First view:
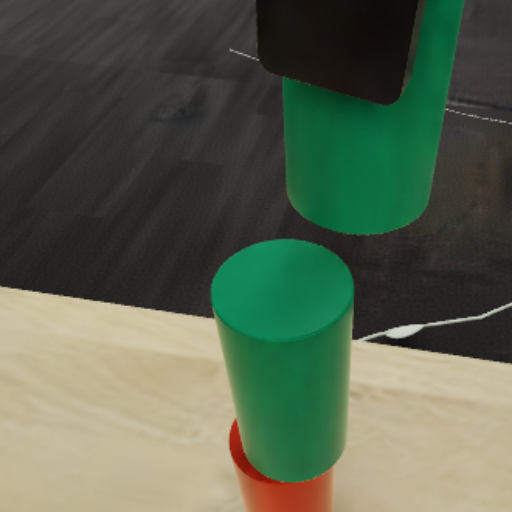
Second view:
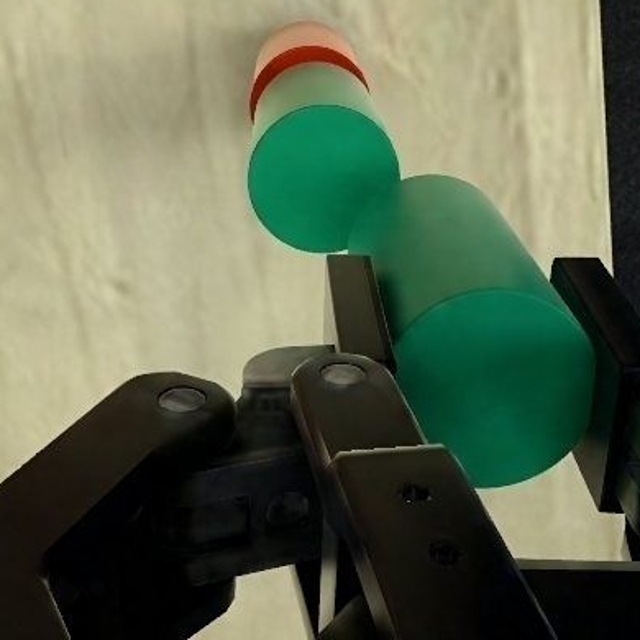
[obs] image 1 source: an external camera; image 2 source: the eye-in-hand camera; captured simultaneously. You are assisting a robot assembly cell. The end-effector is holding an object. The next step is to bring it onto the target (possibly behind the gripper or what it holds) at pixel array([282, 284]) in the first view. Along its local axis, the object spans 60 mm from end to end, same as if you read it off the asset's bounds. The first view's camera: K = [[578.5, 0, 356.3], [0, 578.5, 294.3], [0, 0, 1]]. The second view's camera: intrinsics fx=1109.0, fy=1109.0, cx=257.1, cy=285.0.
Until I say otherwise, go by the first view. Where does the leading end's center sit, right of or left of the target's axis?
right
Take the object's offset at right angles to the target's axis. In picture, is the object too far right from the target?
Yes
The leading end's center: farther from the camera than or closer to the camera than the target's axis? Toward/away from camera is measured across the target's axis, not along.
farther
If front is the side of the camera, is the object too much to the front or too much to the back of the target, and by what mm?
Too much to the back, 13.9 mm.
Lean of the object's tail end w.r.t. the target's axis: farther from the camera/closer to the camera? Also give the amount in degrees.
farther, 1 degree
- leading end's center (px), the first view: (358, 190)
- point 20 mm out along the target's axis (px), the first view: (275, 207)
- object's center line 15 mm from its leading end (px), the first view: (362, 124)
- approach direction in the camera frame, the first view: [-0.03, 0.69, 0.73]
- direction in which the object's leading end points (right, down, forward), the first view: [-0.06, 0.69, 0.72]
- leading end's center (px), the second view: (427, 251)
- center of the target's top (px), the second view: (323, 181)
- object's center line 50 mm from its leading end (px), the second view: (476, 364)
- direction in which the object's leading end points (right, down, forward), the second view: [0.01, -0.34, 0.94]
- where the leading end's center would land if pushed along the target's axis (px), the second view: (418, 231)
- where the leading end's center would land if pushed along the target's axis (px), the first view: (356, 239)
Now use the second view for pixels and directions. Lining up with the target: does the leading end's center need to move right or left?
left
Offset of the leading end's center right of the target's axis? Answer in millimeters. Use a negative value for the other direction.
14.9
